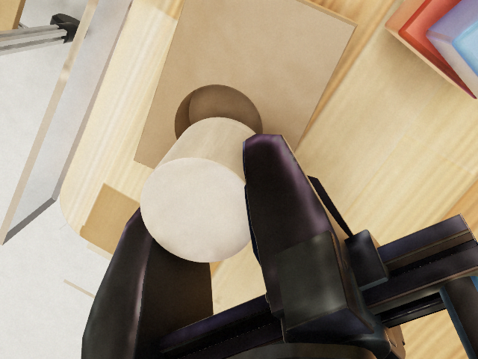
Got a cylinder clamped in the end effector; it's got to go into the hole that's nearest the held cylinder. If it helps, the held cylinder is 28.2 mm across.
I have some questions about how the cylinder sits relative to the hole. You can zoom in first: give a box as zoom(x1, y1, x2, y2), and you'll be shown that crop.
zoom(120, 60, 310, 250)
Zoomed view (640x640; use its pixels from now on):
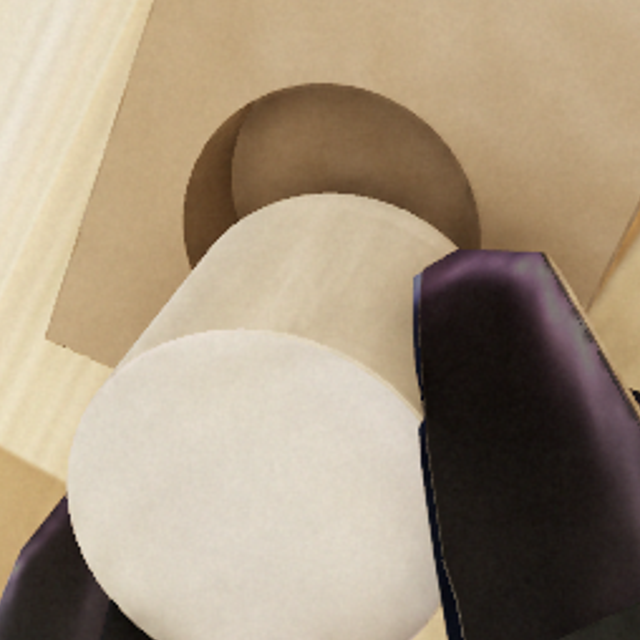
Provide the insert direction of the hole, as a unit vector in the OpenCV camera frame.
[0.16, -0.38, 0.91]
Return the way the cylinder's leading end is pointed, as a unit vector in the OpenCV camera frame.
[0.15, -0.43, 0.89]
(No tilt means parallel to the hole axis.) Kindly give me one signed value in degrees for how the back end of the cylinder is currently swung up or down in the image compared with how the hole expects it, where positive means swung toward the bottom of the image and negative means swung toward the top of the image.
+3°
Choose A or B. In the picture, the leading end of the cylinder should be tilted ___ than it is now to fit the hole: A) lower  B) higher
A
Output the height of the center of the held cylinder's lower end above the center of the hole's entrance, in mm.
15.1
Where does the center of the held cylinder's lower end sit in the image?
(341, 347)
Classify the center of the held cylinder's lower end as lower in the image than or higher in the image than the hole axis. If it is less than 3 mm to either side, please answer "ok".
Lower
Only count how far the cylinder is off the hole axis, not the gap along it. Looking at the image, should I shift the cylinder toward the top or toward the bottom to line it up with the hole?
Shift it toward the top of the image.
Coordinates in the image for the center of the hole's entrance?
(329, 235)
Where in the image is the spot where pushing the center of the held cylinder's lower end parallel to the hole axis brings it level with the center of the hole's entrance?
(372, 292)
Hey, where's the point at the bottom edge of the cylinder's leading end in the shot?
(345, 490)
